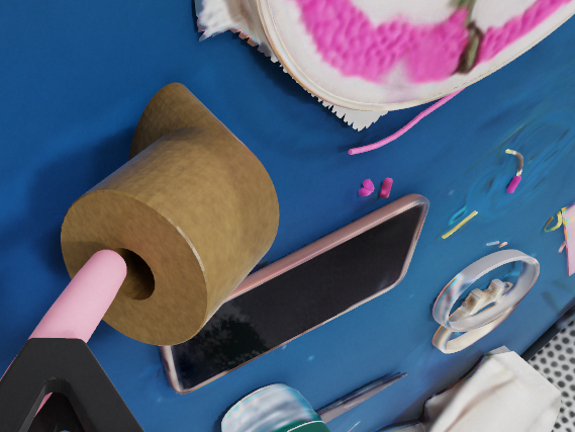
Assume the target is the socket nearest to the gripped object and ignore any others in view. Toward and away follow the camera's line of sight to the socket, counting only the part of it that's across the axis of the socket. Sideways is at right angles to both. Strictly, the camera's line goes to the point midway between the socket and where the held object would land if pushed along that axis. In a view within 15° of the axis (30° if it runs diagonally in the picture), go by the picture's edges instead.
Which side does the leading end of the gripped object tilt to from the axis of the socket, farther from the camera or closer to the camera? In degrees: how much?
5.2° farther
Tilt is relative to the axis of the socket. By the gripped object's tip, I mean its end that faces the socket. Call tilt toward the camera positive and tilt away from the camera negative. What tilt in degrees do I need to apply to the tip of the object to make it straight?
+5.2°
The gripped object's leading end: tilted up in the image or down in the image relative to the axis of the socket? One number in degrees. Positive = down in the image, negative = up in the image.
-10.0
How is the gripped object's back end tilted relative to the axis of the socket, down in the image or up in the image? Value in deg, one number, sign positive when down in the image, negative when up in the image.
+10.0
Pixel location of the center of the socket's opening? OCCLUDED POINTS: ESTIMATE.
(129, 274)
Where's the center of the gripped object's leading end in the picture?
(110, 263)
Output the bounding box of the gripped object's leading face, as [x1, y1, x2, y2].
[93, 247, 128, 279]
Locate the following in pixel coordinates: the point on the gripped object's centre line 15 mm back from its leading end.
(89, 294)
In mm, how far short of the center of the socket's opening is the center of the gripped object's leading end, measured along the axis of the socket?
3 mm
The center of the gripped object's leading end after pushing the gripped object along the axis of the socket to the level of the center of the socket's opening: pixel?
(116, 258)
